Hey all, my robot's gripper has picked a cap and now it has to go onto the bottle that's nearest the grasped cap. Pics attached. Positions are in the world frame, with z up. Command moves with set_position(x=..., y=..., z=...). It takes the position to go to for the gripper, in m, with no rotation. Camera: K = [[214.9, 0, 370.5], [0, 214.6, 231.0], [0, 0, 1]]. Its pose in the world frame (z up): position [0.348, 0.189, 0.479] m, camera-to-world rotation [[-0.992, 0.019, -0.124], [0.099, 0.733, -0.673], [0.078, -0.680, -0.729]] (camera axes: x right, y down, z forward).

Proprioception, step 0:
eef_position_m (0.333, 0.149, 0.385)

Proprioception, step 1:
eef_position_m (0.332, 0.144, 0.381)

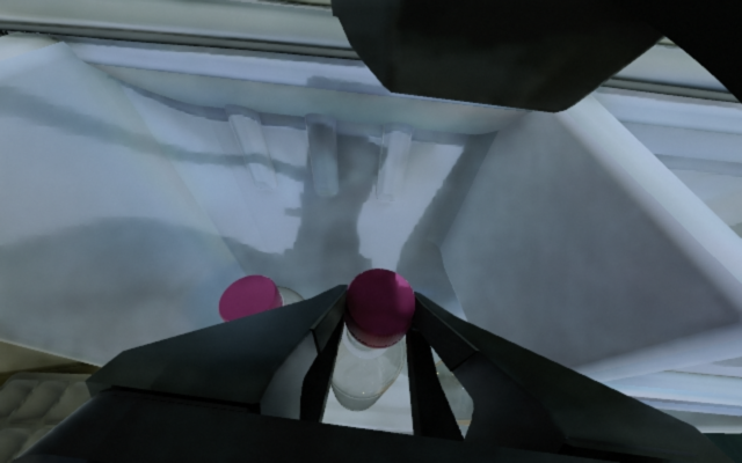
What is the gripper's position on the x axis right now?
0.332
